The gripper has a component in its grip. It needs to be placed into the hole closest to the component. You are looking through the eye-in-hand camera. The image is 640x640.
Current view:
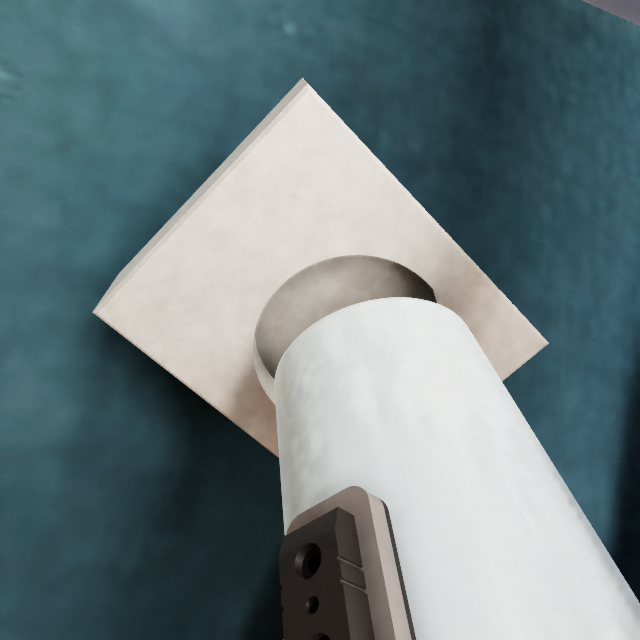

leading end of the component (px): [373, 366]
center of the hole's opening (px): [352, 350]
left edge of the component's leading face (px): [278, 394]
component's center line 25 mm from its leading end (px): [394, 433]
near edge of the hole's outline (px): [326, 259]
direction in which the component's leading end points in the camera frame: [-0.19, -0.71, 0.68]
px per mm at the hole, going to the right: 3.0
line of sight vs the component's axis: 53°
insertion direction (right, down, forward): [-0.06, -0.40, 0.91]
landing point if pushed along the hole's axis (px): [367, 346]
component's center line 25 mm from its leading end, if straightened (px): [385, 408]
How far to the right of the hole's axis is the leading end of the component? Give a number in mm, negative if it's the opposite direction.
4.9
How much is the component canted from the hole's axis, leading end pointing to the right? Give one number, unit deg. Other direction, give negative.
-1
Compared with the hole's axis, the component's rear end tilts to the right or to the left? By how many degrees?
right, 1°
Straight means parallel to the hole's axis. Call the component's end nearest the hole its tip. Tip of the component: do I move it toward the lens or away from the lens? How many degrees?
Away from the lens, 24°
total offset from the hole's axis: 4.9 mm
